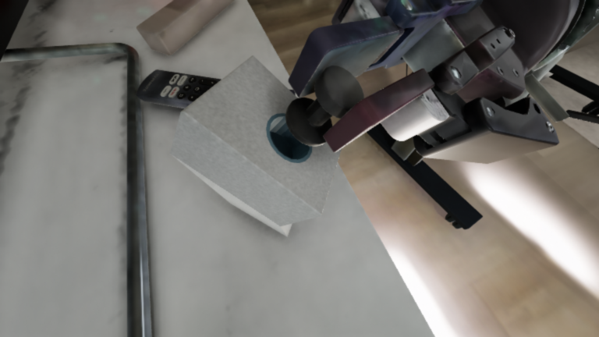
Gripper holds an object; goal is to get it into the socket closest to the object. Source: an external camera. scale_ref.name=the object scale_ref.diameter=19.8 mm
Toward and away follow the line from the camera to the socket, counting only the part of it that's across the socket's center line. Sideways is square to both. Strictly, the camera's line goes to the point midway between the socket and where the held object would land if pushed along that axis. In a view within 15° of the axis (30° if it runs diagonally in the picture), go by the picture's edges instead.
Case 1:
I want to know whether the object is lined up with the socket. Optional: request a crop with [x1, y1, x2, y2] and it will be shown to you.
[250, 60, 390, 200]
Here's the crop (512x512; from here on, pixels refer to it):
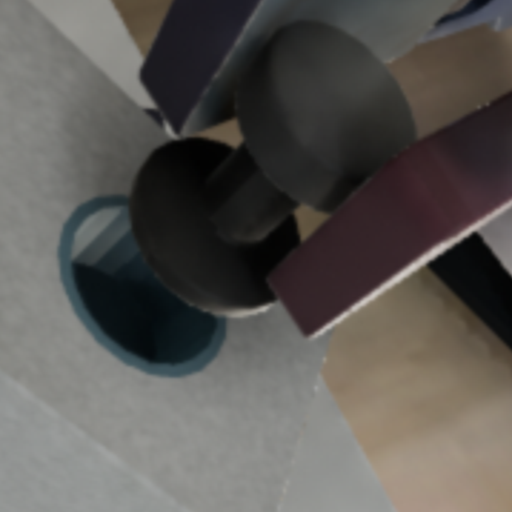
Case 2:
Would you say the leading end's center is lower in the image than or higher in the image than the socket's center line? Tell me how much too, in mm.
Lower, 0.1 mm
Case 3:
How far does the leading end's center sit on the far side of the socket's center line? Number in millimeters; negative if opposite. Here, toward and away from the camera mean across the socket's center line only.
-0.5
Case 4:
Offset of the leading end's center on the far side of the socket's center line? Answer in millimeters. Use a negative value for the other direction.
-0.5
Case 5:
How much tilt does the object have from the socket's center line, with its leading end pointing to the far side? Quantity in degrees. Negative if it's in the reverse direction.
7.9
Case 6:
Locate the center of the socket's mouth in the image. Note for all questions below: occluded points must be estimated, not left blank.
(149, 283)
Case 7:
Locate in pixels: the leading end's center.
(210, 233)
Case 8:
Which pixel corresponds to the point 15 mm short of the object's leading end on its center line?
(296, 149)
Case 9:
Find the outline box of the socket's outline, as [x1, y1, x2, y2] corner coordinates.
[71, 207, 217, 364]
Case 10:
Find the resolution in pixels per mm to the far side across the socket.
5.9
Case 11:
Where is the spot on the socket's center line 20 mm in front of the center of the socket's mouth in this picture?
(261, 189)
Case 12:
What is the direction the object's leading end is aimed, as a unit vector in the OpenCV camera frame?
[-0.47, 0.31, 0.82]
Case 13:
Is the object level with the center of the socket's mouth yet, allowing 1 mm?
No
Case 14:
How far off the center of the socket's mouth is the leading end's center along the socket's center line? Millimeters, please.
12.1 mm
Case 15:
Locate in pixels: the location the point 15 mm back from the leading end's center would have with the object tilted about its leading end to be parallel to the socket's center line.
(312, 148)
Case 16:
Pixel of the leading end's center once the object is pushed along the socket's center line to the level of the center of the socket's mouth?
(147, 286)
